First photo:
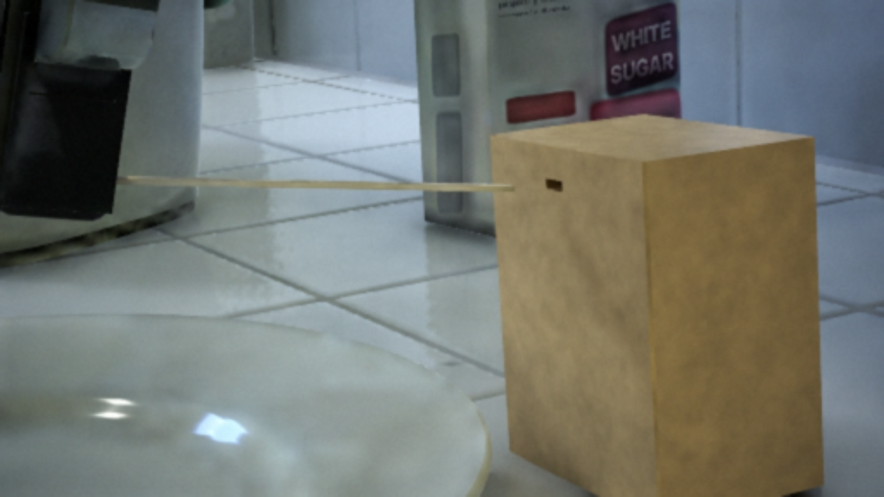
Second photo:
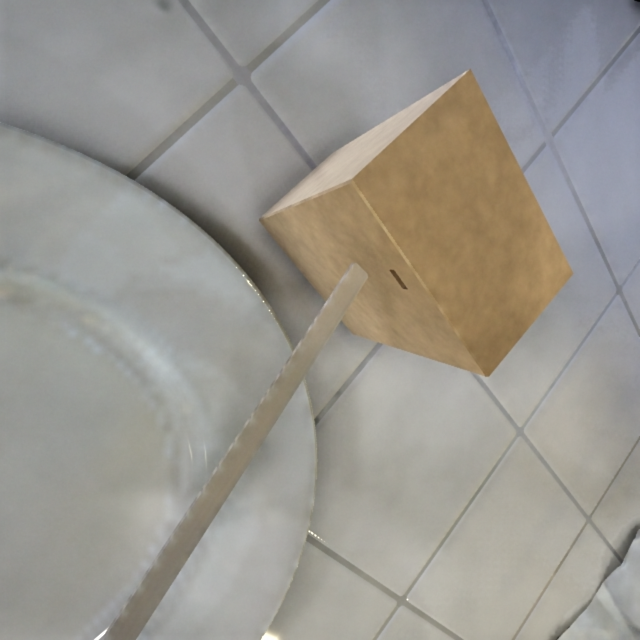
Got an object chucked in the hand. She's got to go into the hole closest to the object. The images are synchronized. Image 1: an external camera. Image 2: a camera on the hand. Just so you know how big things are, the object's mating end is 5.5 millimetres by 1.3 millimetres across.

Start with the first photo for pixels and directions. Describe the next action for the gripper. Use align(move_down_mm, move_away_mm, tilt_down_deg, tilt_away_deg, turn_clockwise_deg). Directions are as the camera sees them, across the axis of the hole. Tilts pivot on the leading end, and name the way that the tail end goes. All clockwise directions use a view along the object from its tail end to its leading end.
align(0.8, -8.6, 8, 9, 1)

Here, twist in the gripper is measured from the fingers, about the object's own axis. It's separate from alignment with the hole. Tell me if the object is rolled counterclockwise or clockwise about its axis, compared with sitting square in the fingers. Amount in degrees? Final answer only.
counterclockwise, 3.3°

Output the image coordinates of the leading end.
(508, 188)

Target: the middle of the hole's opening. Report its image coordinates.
(554, 185)

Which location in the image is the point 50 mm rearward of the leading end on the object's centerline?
(299, 183)

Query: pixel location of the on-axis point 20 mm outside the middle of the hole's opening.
(467, 198)

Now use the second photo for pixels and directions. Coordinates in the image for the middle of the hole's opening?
(398, 279)

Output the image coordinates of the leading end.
(360, 269)

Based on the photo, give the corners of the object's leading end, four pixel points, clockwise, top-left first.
(351, 261), (354, 261), (369, 276), (366, 276)

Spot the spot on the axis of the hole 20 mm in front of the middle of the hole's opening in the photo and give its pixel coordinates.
(343, 337)

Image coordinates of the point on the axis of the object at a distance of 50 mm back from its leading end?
(234, 460)

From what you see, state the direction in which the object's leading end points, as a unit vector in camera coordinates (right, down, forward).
[0.53, -0.79, 0.31]

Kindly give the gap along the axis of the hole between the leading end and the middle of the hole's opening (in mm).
5.9 mm

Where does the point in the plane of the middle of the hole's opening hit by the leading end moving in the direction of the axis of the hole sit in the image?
(377, 252)

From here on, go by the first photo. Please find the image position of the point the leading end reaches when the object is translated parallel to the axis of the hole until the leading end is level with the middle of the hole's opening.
(533, 184)
